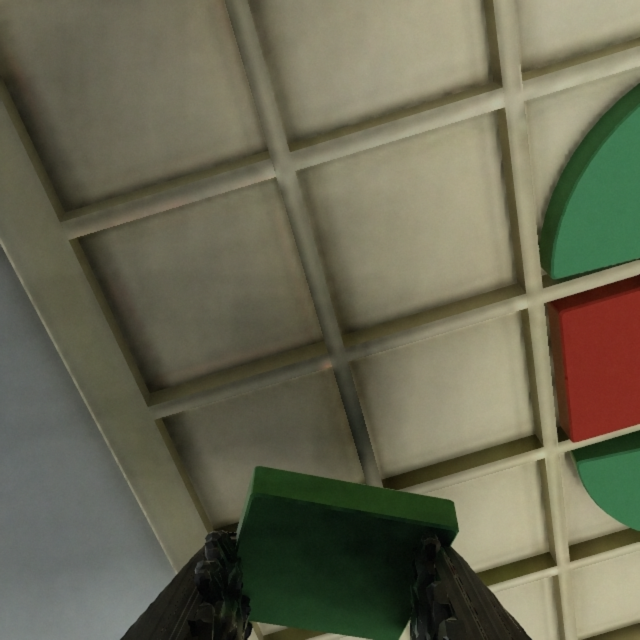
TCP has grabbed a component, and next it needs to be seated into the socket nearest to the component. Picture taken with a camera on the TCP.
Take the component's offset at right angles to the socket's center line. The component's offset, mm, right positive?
7.2 mm
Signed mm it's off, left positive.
-7.2 mm
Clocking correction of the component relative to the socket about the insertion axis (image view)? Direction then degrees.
CCW 27.8 deg
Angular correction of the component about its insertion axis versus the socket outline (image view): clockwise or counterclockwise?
counterclockwise
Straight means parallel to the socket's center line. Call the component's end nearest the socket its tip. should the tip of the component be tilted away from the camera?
yes
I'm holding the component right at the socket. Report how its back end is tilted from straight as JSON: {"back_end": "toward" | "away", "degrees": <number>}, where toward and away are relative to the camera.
{"back_end": "away", "degrees": 5.3}
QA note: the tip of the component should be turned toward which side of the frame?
Left
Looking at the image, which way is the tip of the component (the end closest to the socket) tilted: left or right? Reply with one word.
right
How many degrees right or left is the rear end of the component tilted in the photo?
8.9° left.
